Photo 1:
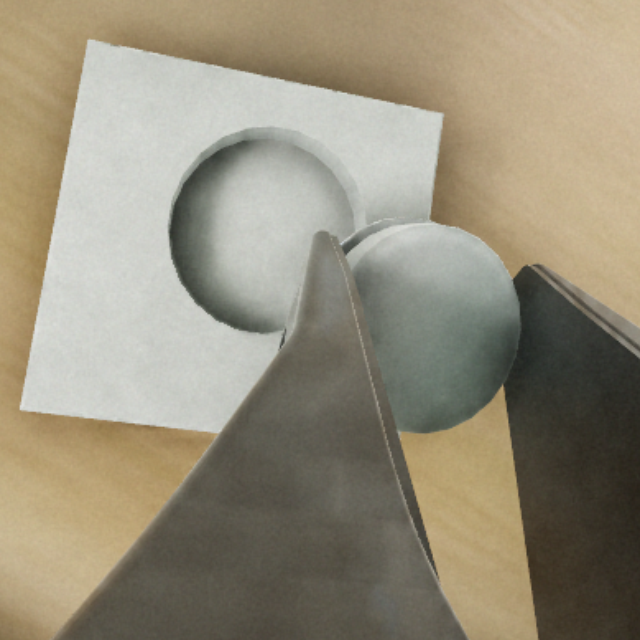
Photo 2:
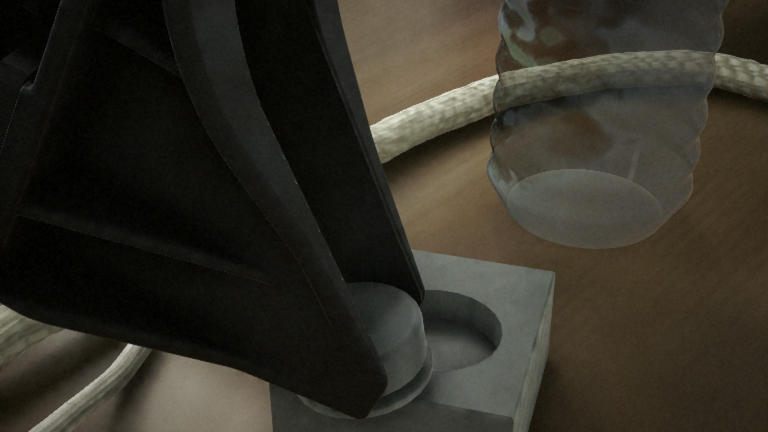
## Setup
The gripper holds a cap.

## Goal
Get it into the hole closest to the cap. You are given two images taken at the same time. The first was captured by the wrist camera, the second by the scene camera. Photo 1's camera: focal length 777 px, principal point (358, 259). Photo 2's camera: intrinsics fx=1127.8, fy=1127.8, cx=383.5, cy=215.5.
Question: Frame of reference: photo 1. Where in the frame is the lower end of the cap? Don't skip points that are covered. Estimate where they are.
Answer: (400, 318)
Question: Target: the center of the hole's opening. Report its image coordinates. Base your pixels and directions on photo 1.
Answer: (269, 229)
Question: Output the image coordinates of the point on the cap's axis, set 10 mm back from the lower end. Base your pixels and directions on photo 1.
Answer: (423, 327)
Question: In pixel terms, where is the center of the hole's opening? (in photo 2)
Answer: (433, 328)
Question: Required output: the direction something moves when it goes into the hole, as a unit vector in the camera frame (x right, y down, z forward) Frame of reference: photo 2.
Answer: [0.01, 0.85, 0.53]
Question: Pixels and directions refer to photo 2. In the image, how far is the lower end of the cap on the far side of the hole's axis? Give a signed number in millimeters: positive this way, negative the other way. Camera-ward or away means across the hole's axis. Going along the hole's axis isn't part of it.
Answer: -18
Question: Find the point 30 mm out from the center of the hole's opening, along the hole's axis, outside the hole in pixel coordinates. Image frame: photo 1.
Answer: (296, 201)
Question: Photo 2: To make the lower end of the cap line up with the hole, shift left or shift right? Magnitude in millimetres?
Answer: right, 16 mm
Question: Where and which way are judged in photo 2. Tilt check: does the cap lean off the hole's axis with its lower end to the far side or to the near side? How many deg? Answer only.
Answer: far side, 3°
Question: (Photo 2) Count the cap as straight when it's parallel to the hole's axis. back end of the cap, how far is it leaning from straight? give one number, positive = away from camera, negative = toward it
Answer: -3°
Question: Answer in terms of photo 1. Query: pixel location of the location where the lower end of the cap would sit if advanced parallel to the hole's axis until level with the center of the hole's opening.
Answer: (396, 318)
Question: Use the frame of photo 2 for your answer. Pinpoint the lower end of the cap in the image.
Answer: (362, 370)
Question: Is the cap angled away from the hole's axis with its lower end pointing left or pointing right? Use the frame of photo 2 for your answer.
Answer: right
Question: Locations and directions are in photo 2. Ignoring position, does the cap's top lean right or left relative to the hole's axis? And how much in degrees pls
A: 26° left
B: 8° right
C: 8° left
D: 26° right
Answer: C
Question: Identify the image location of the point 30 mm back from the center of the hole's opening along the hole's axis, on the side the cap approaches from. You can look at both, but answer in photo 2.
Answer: (435, 219)
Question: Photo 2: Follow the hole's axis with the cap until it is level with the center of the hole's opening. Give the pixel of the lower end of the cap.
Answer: (362, 379)
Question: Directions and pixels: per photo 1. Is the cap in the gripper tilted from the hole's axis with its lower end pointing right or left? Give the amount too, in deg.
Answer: left, 4°
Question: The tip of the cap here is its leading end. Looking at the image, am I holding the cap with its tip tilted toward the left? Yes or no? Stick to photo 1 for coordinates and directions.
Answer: Yes
